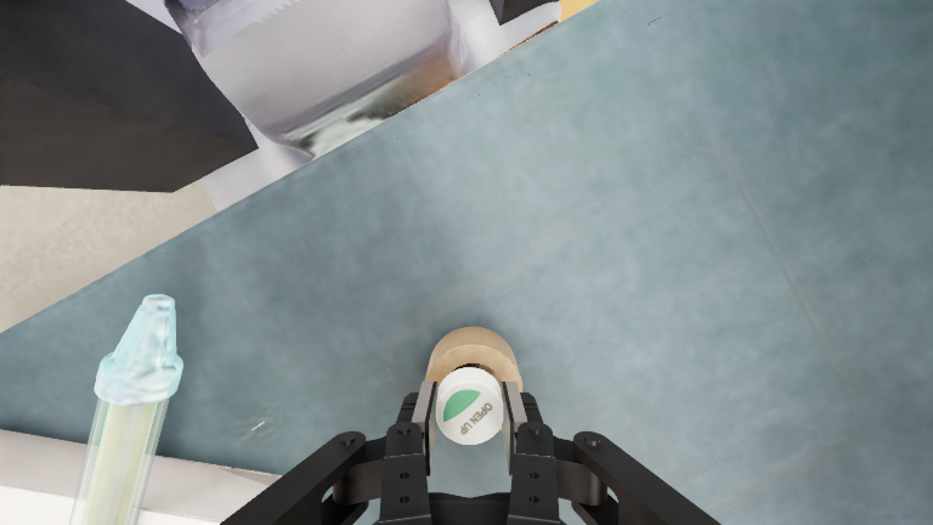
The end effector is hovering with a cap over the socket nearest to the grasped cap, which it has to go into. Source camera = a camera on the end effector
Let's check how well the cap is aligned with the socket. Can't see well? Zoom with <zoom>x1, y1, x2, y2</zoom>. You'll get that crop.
<zoom>410, 320, 550, 460</zoom>
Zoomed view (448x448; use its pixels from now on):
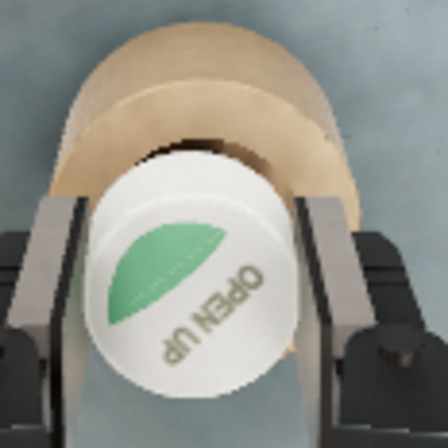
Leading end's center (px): (191, 250)
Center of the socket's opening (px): (203, 233)
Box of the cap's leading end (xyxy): [86, 151, 295, 347]
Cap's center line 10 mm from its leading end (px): (192, 285)
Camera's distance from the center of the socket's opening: 21.5 cm
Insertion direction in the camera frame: [0.00, -0.14, 0.99]
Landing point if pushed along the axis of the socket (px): (190, 197)

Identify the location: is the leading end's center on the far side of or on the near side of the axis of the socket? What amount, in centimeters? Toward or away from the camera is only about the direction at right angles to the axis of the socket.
0.6 cm to the near side

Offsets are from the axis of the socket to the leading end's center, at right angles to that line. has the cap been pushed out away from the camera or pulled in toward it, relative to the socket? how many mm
pulled in toward the camera, 6 mm

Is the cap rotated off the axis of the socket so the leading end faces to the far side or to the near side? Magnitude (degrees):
0 degrees
